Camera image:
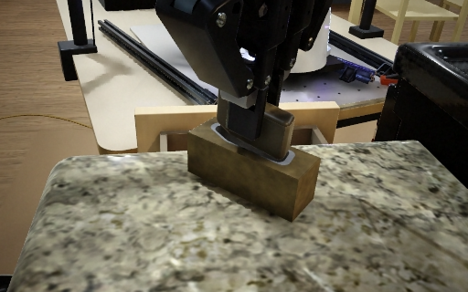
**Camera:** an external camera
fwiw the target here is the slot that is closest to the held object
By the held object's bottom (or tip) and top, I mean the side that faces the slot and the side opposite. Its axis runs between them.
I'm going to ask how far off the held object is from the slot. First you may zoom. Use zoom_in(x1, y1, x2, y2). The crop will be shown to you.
zoom_in(170, 40, 330, 200)
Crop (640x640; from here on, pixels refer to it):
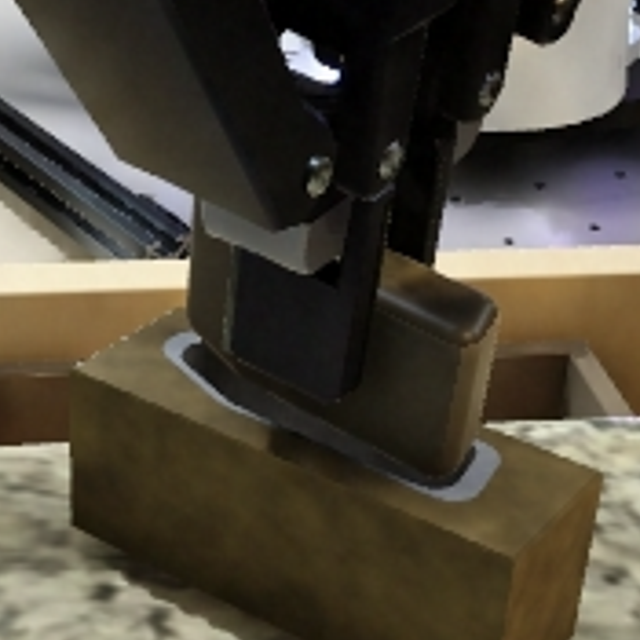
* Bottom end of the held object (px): [317, 394]
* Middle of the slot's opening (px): [315, 409]
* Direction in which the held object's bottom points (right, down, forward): [-0.08, 0.77, 0.63]
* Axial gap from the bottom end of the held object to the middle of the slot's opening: 3.0 mm
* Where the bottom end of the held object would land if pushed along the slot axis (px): [315, 411]
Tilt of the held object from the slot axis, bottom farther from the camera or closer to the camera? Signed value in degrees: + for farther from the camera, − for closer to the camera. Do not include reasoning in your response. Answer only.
+7
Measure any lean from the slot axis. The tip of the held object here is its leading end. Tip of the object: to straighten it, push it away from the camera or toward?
Toward
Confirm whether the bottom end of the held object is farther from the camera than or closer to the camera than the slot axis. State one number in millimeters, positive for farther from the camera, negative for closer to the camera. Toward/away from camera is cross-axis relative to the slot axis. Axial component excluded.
-0.4
